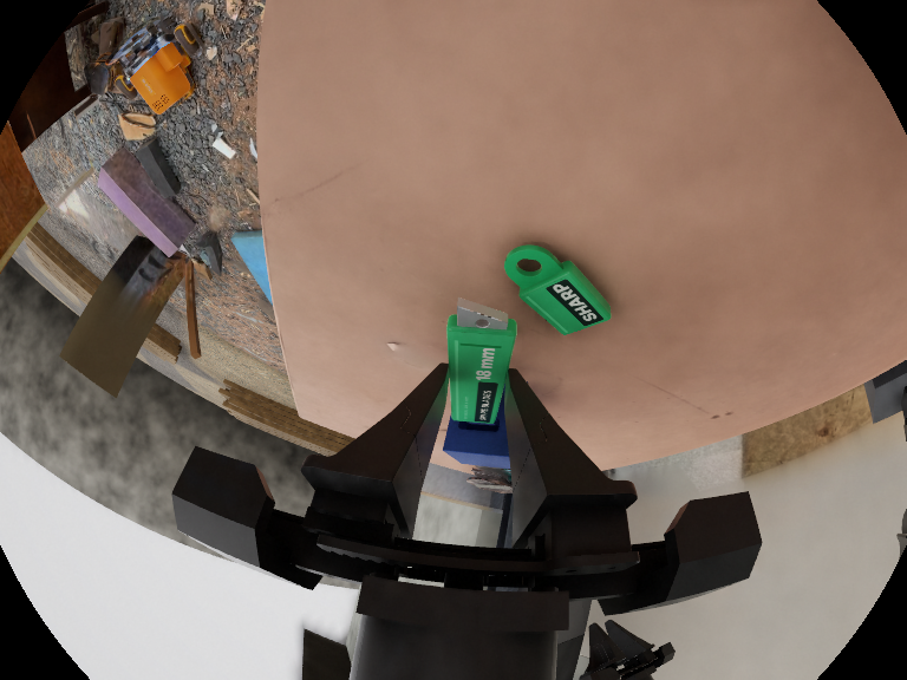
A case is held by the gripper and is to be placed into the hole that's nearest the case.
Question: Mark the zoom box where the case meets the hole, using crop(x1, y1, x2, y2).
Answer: crop(320, 300, 540, 520)
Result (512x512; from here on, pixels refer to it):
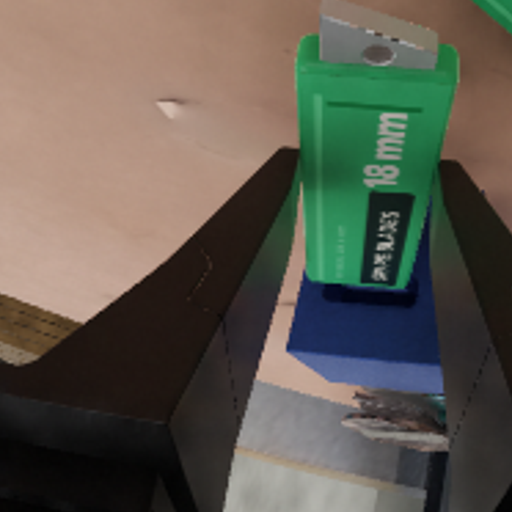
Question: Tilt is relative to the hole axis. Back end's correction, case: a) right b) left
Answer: b
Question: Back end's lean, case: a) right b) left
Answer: a
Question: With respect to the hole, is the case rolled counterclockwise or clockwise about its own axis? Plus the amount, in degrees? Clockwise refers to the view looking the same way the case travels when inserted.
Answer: Counterclockwise, 6.6°
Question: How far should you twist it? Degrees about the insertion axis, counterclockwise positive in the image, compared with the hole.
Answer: -6.6
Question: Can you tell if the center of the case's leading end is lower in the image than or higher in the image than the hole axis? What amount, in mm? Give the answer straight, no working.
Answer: Higher, 0.4 mm
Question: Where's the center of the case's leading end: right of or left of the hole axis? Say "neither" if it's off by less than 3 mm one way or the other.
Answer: neither
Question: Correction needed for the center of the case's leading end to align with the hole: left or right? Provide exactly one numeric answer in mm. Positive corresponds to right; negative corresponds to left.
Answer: -0.3
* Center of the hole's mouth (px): [369, 289]
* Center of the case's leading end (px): [357, 272]
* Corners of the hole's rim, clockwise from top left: [327, 271], [420, 276], [415, 307], [320, 300]
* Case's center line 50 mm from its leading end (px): [366, 181]
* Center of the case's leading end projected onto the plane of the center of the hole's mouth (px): [370, 287]
